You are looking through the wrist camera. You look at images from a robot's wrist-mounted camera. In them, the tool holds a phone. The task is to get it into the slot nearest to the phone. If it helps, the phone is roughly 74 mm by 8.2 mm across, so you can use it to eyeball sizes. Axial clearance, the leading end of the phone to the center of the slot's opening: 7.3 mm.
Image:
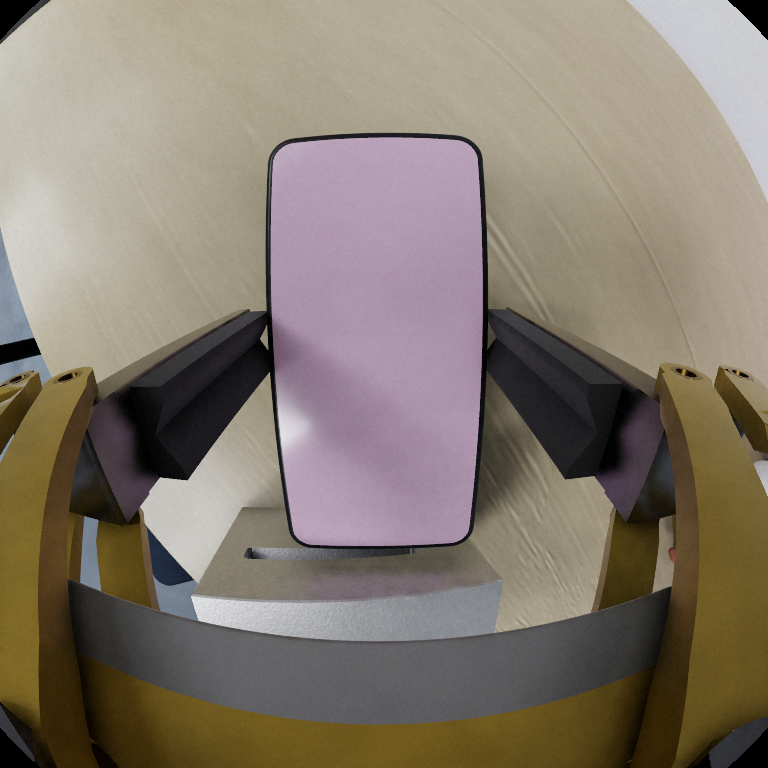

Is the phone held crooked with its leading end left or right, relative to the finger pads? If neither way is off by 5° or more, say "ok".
ok
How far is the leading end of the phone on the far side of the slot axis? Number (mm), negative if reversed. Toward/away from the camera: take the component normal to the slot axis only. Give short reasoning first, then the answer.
Leading end at [381, 545], slot at [330, 553]
Gap along the axis ≈ 7.3 mm
Pushed straight in, it lands at [381, 560]
Its miss has a component of 8.2 px closer to the camera
Scale that way ≈ 1.18 px/mm
Offset = 8.2 / 1.18 = 6.9 mm
Answer: -6.9
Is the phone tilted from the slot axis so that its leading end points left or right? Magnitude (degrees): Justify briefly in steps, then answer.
Leading end at [381, 545]
50 mm back along its center line: [379, 432]
If it were straight, that would be at [380, 426]
The difference has a component of 2.9 px left
At about 2.75 px/mm, that's 2.9 / 2.75 = 1.1 mm
Its back end leans asin(1.1 / 50) = 1° that way, so its leading end points right
Answer: 1° right
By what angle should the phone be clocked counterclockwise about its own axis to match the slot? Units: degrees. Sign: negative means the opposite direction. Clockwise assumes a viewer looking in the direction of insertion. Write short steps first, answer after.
Across its leading end, its midline runs from [302, 543] to [461, 541]
Matched to the slot, that would run from [300, 550] to [458, 535]
So it's rolled about 8° clockwise
Answer: 8
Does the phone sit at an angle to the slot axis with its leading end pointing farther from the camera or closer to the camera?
Farther
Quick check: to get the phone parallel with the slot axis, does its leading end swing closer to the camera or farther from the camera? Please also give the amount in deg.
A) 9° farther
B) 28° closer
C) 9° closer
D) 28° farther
C
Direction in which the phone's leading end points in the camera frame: [0.01, 0.98, 0.21]
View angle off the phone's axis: 52°
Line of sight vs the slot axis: 59°
